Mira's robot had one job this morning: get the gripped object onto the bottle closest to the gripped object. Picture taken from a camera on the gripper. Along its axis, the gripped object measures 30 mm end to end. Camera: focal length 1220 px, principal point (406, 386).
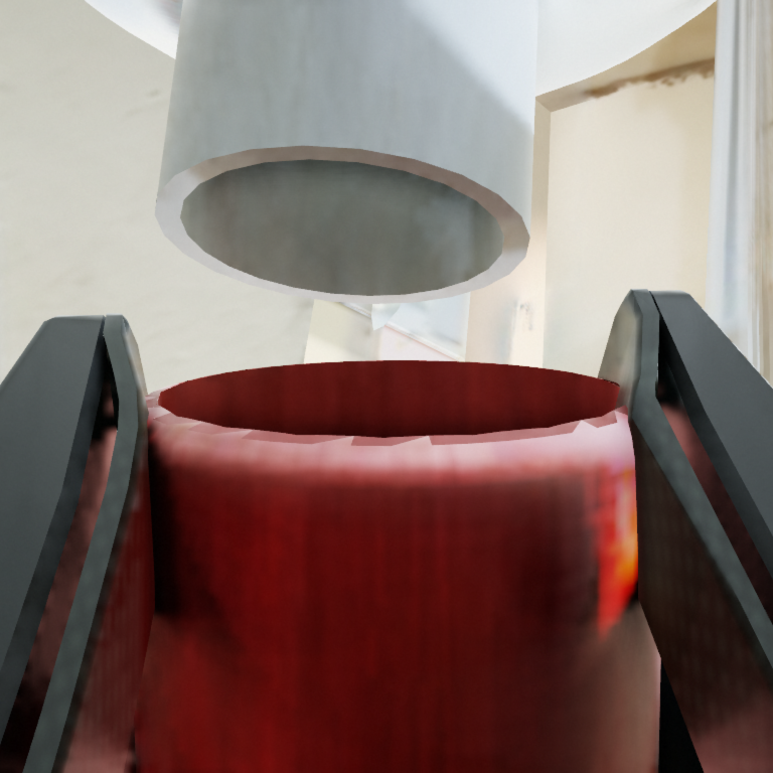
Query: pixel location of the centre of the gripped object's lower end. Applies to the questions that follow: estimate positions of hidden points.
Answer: (393, 389)

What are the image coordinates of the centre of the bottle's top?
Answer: (342, 237)

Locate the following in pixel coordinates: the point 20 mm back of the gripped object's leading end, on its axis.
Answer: (396, 745)

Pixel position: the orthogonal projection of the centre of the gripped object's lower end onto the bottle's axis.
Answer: (327, 416)

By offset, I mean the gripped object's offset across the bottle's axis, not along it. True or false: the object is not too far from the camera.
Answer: True

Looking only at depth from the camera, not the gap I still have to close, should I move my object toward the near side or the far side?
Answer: Toward the far side.

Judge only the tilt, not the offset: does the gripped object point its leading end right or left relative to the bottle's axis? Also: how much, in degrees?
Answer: Left, 5 degrees

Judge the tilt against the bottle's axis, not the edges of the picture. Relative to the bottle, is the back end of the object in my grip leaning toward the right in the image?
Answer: Yes

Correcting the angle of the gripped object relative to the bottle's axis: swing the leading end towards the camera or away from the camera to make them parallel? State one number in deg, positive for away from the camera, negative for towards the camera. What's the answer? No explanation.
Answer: +26

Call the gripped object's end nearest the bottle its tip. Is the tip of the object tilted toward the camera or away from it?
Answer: toward
